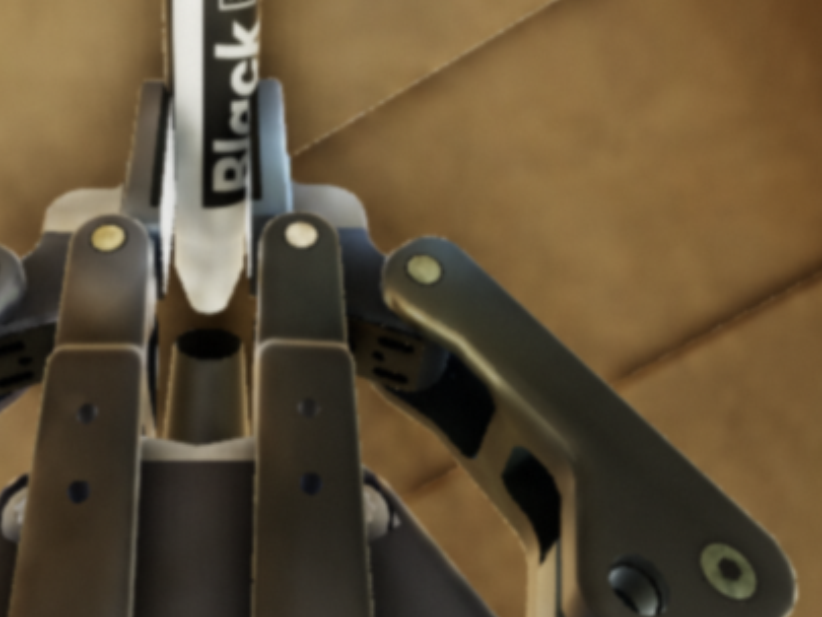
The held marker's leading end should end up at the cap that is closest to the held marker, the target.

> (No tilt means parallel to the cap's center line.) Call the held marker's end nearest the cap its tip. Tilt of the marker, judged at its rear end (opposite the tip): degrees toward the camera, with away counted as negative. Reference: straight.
13.7°

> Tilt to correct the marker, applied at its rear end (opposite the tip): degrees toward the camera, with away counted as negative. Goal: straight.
-13.7°

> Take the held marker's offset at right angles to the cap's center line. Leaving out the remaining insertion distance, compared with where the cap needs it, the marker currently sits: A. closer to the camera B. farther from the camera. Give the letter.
A

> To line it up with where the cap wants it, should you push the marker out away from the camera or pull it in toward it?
Push out
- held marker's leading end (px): [209, 301]
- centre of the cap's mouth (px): [208, 344]
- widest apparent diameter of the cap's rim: 67 px
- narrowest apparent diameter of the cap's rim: 32 px
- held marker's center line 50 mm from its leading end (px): [211, 87]
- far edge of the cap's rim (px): [208, 328]
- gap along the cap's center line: 11 mm
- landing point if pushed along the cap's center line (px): [207, 348]
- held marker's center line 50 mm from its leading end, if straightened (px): [214, 71]
